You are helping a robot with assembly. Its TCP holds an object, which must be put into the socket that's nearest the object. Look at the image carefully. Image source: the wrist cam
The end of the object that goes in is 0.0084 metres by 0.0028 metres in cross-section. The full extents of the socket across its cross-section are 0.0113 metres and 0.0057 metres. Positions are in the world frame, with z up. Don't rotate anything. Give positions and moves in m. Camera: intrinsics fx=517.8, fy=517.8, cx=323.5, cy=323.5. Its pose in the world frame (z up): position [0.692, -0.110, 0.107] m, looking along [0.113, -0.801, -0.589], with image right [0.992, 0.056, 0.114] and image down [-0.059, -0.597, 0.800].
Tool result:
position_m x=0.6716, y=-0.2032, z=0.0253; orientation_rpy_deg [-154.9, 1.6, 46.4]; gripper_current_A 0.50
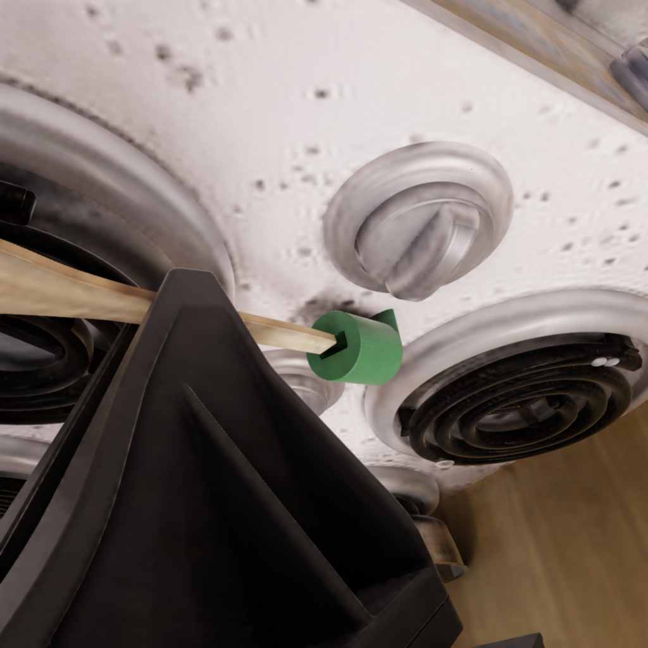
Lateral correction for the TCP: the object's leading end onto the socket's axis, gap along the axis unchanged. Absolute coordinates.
x=0.6715, y=-0.2032, z=0.0250
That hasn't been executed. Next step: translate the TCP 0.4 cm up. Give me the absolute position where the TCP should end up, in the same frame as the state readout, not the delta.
x=0.6716, y=-0.2032, z=0.0293
